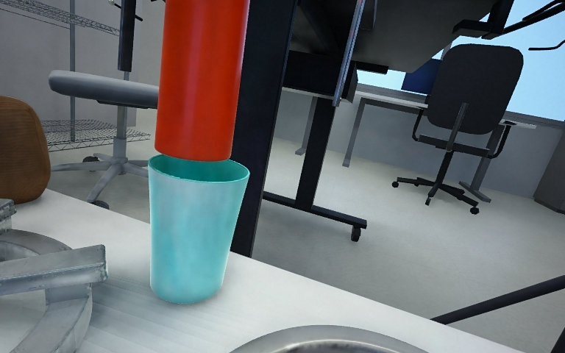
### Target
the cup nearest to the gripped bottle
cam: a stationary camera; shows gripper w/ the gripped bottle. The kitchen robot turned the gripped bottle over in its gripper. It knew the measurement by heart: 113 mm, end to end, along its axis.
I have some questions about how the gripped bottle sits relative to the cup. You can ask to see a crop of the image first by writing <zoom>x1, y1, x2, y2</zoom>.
<zoom>30, 0, 300, 270</zoom>
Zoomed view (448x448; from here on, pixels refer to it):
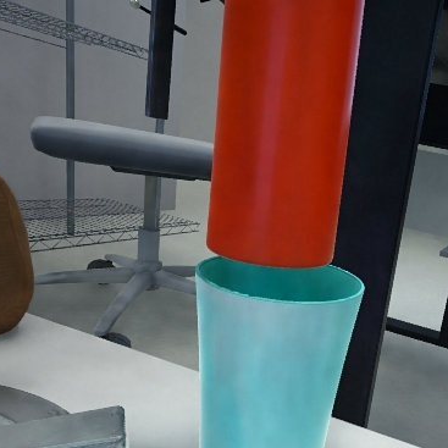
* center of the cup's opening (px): (284, 274)
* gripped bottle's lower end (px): (271, 254)
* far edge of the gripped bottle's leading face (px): (273, 243)
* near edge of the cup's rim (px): (282, 300)
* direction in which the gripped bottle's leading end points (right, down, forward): [-0.18, 0.95, 0.24]
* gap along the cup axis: 5.8 mm
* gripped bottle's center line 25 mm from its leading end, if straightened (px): (281, 167)
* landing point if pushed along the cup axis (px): (269, 272)
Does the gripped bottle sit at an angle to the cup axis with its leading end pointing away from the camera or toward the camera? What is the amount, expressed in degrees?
toward, 2 degrees
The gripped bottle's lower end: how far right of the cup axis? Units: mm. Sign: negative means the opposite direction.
-4.3
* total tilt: 2 degrees
